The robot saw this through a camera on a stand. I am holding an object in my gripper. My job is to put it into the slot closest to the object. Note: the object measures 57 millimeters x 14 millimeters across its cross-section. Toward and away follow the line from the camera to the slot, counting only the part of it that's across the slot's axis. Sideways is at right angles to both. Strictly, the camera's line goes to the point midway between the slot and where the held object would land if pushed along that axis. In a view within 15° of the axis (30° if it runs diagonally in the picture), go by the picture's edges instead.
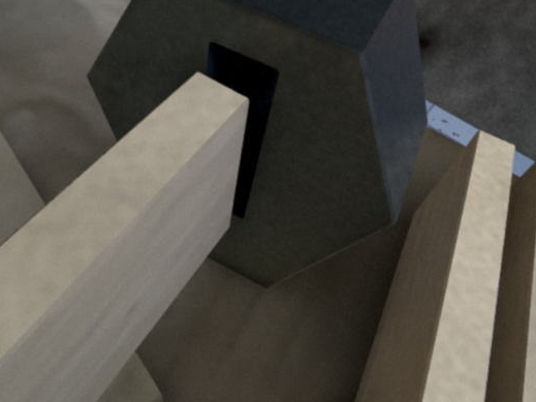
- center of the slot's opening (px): (229, 145)
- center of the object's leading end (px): (216, 162)
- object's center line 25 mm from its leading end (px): (156, 230)
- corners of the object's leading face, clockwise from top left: (197, 69), (251, 97), (230, 226), (194, 204)
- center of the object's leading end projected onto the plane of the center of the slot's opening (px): (229, 145)
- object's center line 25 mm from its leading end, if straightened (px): (163, 231)
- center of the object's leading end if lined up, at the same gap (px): (216, 162)
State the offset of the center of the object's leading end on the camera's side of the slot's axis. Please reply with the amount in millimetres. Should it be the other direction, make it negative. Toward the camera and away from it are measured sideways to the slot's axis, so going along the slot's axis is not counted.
0.2
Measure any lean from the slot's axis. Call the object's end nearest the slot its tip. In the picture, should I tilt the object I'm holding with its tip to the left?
Yes
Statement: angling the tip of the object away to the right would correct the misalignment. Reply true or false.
false
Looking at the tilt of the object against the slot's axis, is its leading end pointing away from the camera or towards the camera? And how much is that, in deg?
5° towards
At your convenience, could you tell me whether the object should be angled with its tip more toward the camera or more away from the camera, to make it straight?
Away
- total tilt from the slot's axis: 6°
